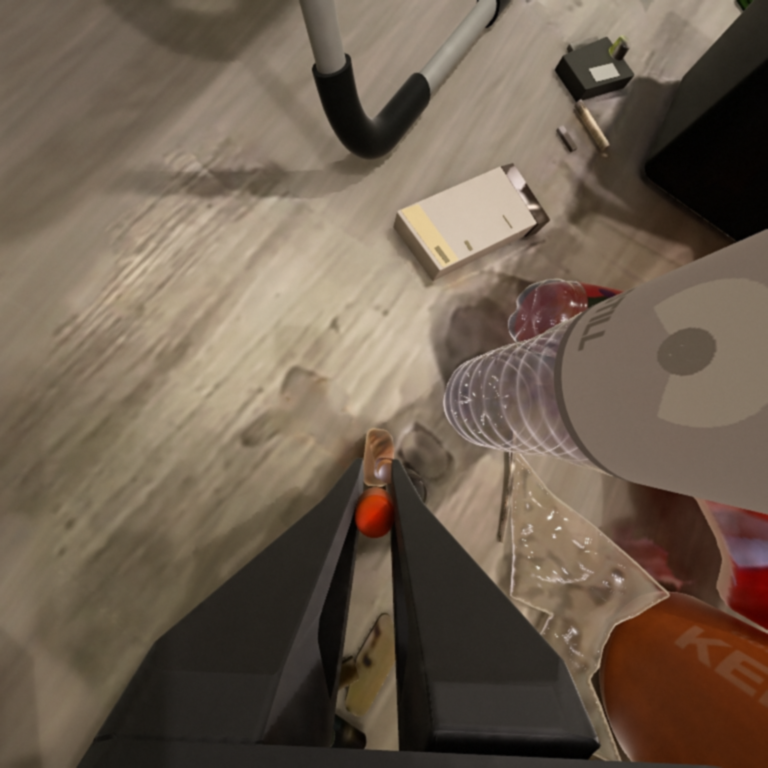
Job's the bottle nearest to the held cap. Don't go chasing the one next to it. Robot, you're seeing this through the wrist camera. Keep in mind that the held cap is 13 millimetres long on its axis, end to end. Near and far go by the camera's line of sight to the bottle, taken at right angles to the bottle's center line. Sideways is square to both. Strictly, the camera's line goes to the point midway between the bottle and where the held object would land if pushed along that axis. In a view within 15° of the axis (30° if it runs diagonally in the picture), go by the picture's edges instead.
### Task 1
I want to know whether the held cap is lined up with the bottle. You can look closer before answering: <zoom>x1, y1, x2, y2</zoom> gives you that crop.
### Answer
<zoom>310, 440, 420, 550</zoom>
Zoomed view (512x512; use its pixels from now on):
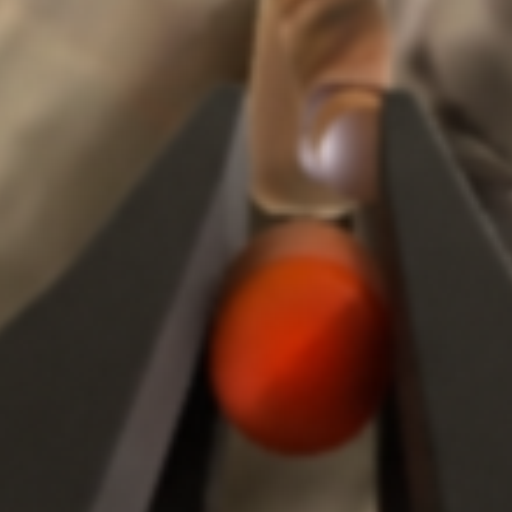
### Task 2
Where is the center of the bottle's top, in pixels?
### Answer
(366,154)
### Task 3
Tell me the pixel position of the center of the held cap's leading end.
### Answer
(304,305)
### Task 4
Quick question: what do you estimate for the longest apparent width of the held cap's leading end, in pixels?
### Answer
183 px
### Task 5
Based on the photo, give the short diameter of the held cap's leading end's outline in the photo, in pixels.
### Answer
169 px
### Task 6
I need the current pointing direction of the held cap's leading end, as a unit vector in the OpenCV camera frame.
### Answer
[-0.02, 0.21, 0.98]
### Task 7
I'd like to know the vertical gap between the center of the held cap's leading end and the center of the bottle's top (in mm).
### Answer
28.3 mm
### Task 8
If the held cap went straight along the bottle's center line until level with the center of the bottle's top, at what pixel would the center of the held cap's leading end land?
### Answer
(271,203)
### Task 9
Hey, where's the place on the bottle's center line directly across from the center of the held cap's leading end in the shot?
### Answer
(427,239)
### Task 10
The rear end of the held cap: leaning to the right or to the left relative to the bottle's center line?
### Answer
left
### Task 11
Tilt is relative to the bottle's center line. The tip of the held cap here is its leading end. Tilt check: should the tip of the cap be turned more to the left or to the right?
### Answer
left
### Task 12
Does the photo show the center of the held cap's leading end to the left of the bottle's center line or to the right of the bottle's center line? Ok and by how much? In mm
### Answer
left, 10.4 mm
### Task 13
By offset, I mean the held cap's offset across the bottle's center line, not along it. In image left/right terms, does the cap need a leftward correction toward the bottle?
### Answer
No
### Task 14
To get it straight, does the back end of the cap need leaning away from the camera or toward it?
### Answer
Away from the camera
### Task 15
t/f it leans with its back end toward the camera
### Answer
true
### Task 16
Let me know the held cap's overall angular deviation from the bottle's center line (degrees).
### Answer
9°
